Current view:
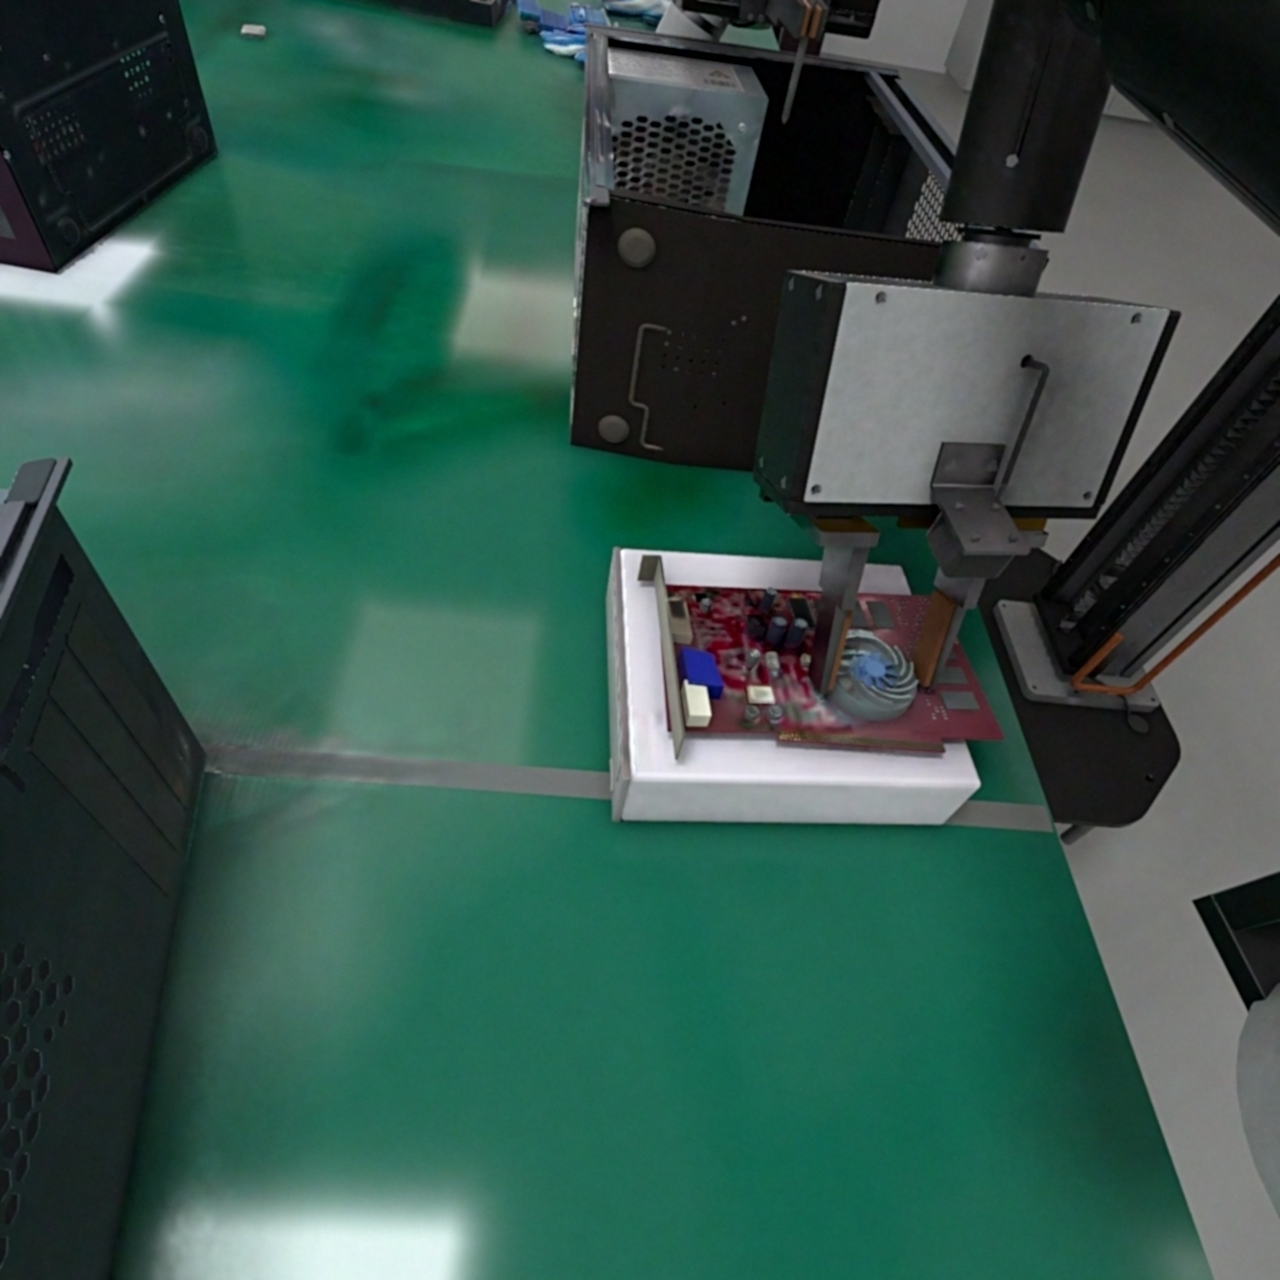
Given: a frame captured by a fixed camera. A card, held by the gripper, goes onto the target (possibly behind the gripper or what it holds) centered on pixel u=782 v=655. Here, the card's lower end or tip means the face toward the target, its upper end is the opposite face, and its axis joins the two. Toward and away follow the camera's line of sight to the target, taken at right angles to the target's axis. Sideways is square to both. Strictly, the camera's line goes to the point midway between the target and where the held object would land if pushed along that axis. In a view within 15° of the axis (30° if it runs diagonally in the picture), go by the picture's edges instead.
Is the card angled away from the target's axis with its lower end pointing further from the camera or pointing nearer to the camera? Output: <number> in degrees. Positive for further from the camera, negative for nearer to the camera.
-2.5
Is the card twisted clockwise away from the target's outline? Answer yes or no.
No
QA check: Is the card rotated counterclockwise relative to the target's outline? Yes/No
Yes
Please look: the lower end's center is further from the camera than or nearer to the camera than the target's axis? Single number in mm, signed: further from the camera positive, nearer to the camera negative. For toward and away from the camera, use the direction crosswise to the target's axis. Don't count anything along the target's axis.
-1
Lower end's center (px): [815, 663]
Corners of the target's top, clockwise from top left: [613, 545], [901, 564], [982, 785], [622, 777]
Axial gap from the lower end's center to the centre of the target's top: 6 mm
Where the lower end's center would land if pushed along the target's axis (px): [812, 670]
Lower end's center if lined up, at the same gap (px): [785, 648]
